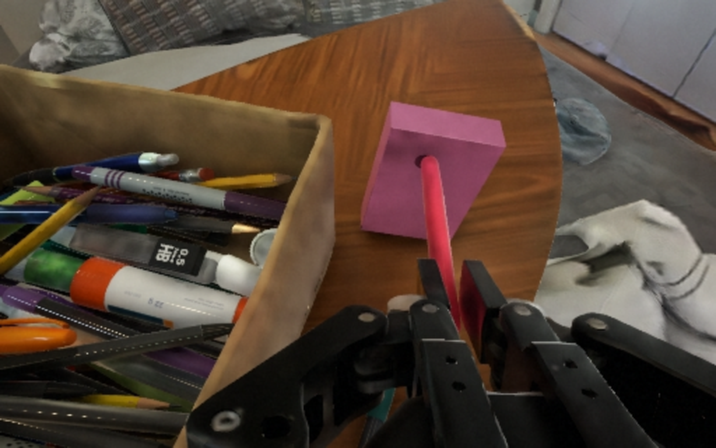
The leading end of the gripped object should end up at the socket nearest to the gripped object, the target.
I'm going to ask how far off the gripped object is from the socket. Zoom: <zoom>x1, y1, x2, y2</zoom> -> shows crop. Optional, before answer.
<zoom>350, 80, 490, 220</zoom>
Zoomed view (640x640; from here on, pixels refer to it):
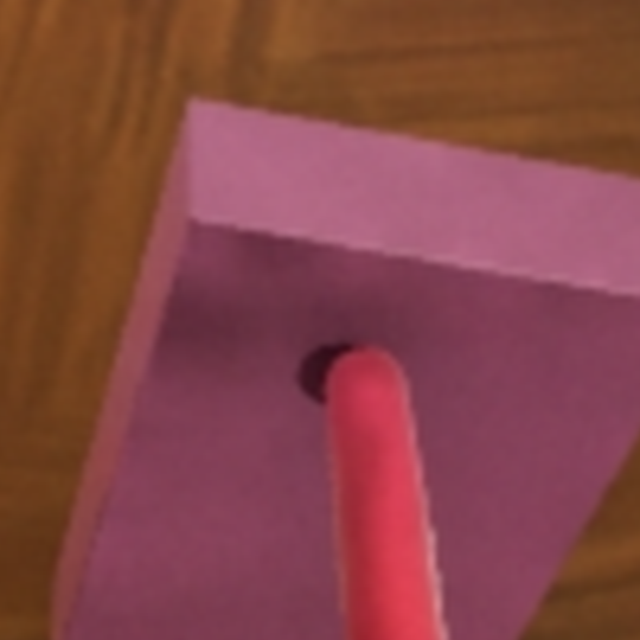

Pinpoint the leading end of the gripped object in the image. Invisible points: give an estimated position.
(363, 369)

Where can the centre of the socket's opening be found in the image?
(340, 374)

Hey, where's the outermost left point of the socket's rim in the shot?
(296, 379)

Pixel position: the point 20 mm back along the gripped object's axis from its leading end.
(377, 489)

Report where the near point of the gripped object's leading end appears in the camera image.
(361, 341)

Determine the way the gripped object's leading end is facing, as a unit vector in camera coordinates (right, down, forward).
[0.04, -0.73, 0.68]

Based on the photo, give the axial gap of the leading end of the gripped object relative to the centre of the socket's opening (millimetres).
10 mm

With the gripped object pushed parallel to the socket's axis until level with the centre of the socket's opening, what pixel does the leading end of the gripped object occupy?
(359, 312)

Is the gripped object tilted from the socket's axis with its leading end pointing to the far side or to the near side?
Far side

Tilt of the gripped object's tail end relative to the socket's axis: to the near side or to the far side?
Near side

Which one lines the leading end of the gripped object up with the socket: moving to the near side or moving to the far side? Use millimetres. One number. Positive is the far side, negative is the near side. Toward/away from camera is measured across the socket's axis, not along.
10

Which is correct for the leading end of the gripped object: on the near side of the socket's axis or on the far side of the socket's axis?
Near side

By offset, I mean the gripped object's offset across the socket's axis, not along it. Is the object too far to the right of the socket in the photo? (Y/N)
Y

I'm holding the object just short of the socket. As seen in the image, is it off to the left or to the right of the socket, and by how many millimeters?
To the right, 3 mm

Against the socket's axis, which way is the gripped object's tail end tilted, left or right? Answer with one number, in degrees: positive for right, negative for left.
1
